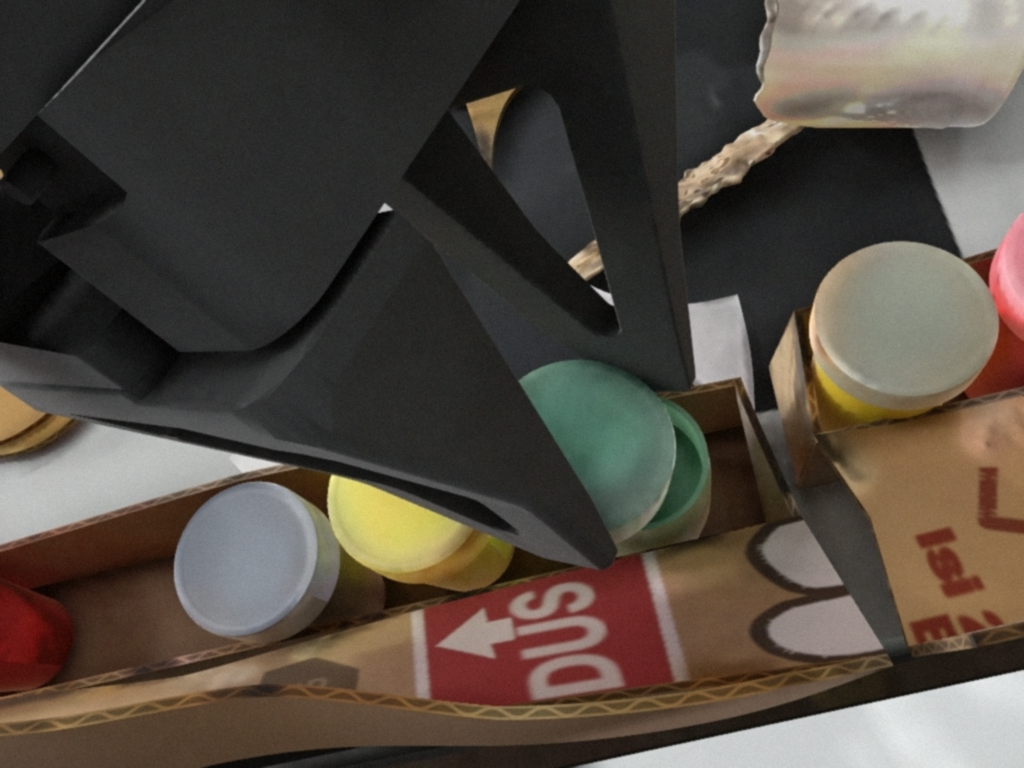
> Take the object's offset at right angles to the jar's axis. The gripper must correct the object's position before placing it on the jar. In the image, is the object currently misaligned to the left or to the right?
To the left
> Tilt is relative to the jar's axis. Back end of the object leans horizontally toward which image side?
Right
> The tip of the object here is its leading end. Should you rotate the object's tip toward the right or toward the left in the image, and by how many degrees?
Toward the right, 9°
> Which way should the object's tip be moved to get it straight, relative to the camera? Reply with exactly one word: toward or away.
away
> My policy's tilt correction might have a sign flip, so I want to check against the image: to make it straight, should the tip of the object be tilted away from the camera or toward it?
The tip should be tilted away from the camera.
